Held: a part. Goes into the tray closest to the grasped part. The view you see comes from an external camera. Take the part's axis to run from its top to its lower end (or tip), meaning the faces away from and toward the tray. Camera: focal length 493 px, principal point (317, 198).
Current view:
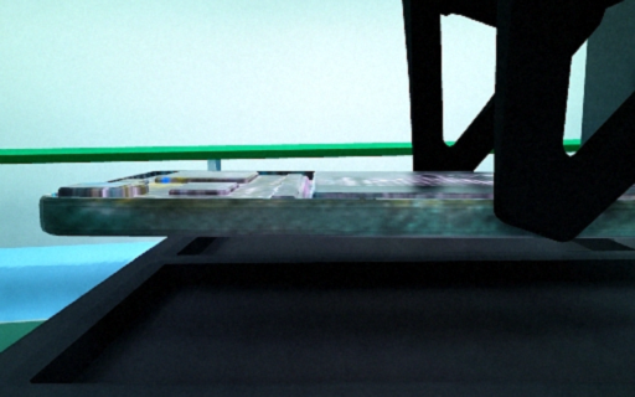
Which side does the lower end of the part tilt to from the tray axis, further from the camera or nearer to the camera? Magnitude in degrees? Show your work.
If it were straight, the part would be seen about 80° from end-on
It's seen about 82° from end-on
Its top leans 82 - 80 = 2° further from the camera, so its lower end points nearer to the camera
Answer: Nearer, 2°
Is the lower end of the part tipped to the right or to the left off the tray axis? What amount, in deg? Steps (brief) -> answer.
Lower end at (421, 209)
10 mm back along its center line: (422, 171)
If it were straight, that would be at (422, 171)
The difference has a component of 0.4 px to the right
At about 3.92 px/mm, that's 0.4 / 3.92 = 0.1 mm
Its top leans asin(0.1 / 10) = 1° that way, so its lower end points to the left
Answer: Left, 1°
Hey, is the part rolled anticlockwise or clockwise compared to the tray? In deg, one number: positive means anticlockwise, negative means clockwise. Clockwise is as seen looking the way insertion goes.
1
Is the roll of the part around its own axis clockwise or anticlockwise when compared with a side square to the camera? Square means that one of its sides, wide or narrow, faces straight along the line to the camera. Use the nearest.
Anticlockwise
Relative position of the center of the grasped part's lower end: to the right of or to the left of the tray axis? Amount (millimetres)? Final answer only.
Left, 5.4 mm
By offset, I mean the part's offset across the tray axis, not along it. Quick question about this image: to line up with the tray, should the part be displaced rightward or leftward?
It should be displaced rightward.
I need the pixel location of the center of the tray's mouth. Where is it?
(439, 305)
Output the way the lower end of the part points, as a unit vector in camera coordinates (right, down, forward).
[0.00, 0.99, 0.13]
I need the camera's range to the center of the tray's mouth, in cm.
14.2 cm
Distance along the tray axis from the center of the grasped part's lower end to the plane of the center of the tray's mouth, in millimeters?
26.6 mm
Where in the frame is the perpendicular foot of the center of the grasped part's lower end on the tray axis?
(442, 208)
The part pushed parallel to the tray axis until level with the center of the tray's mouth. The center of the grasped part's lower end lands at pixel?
(419, 306)
